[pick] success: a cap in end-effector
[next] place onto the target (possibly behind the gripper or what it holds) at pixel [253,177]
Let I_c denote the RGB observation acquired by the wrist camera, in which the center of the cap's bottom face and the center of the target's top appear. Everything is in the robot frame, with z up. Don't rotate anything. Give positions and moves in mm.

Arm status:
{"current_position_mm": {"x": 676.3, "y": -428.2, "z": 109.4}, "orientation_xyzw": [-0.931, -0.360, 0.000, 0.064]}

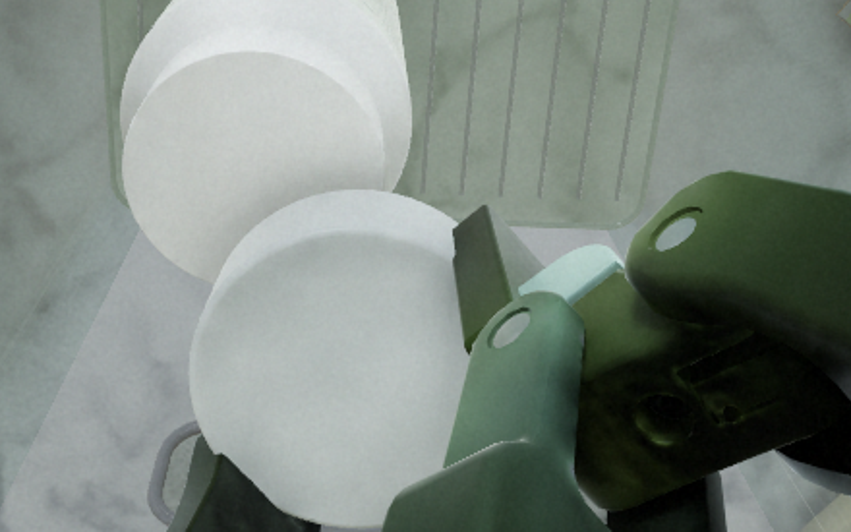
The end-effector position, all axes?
{"x": 676.3, "y": -428.2, "z": 109.4}
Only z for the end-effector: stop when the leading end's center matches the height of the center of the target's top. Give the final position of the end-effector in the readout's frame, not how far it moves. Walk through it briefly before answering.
Now at {"x": 676.3, "y": -428.2, "z": 109.4}
Move by {"x": 0.0, "y": 0.0, "z": -10.9}
x: 676.3 + 0.0 = 676.3
y: -428.2 + 0.0 = -428.2
z: 109.4 - 10.9 = 98.5
So: {"x": 676.3, "y": -428.2, "z": 98.5}
